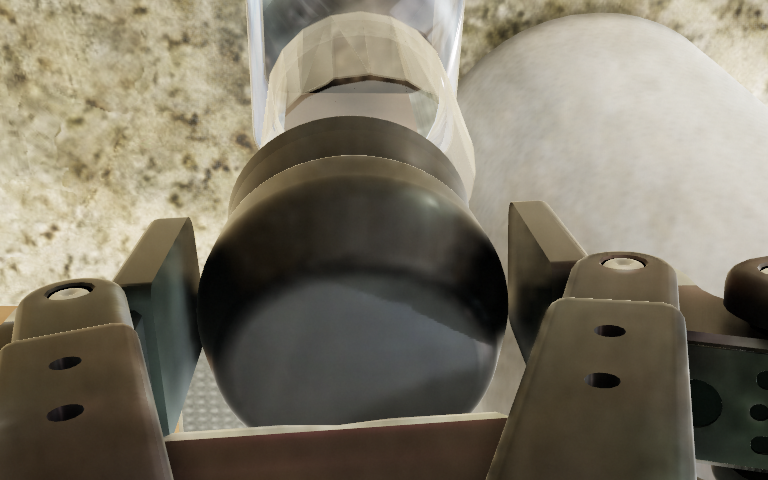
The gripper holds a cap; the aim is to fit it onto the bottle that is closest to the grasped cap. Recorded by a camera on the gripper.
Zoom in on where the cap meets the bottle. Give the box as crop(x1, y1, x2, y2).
crop(160, 0, 600, 440)
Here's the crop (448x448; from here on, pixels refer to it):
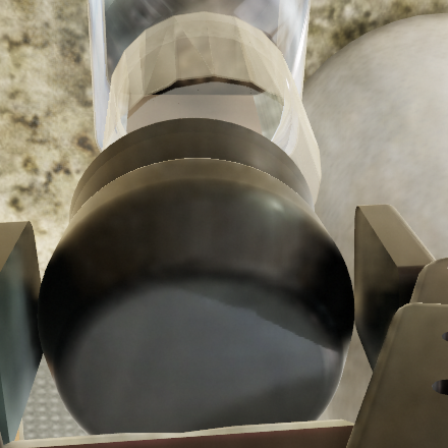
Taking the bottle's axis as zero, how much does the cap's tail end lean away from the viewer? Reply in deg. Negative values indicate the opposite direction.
2
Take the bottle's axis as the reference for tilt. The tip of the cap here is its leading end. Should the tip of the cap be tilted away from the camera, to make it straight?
Yes
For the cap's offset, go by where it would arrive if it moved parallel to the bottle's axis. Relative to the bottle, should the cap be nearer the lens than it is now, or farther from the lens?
Nearer
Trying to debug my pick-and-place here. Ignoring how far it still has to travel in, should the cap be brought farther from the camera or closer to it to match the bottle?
Closer
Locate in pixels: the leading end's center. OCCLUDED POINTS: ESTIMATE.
(193, 227)
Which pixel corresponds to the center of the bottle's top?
(211, 185)
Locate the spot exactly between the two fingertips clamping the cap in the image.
(195, 263)
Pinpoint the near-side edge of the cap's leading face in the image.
(182, 117)
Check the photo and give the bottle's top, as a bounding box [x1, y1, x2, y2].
[102, 82, 319, 274]
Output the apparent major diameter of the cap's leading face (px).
245 px
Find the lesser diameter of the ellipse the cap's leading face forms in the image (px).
203 px
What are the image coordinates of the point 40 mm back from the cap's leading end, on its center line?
(200, 371)
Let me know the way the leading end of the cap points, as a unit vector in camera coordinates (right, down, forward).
[-0.06, -0.57, 0.82]
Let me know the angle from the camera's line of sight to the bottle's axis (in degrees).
29 degrees
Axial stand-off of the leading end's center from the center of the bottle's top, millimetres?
5 mm
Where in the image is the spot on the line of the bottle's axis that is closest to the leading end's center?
(213, 199)
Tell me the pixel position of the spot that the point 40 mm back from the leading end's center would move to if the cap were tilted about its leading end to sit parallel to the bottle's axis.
(201, 364)
